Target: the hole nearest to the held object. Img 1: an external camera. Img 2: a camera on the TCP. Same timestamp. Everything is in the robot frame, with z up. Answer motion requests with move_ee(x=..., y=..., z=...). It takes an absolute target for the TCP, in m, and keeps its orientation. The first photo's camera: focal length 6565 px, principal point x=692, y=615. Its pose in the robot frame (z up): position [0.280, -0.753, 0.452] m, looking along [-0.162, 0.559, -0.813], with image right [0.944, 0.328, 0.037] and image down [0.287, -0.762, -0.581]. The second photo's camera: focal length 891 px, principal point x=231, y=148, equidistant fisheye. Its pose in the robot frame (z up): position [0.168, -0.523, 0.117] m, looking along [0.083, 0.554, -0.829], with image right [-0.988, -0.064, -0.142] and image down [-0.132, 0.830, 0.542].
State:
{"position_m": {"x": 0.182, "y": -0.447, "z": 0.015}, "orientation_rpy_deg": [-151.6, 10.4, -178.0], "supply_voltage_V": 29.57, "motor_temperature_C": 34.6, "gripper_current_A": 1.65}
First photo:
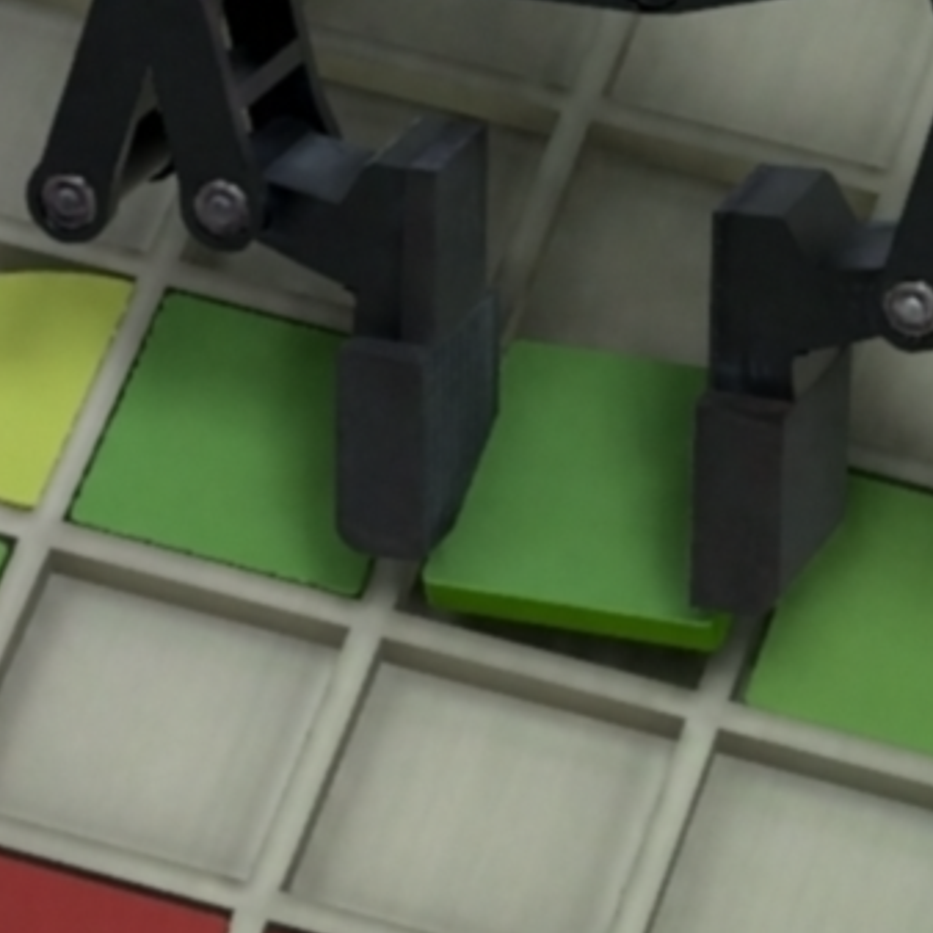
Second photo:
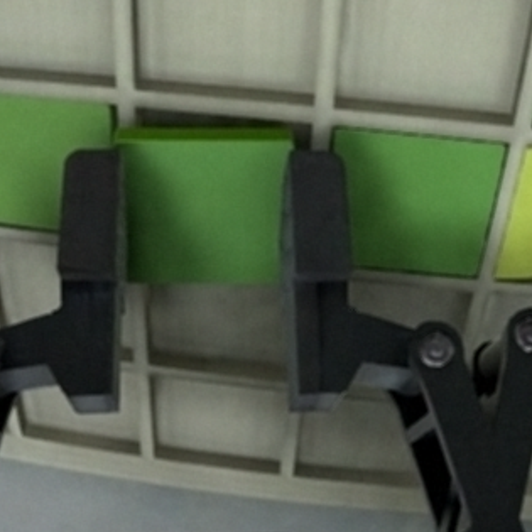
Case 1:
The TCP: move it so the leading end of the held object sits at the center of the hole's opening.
move_ee(x=0.180, y=-0.447, z=0.011)
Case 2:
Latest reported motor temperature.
34.6 C
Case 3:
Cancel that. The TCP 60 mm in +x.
move_ee(x=0.242, y=-0.447, z=0.015)
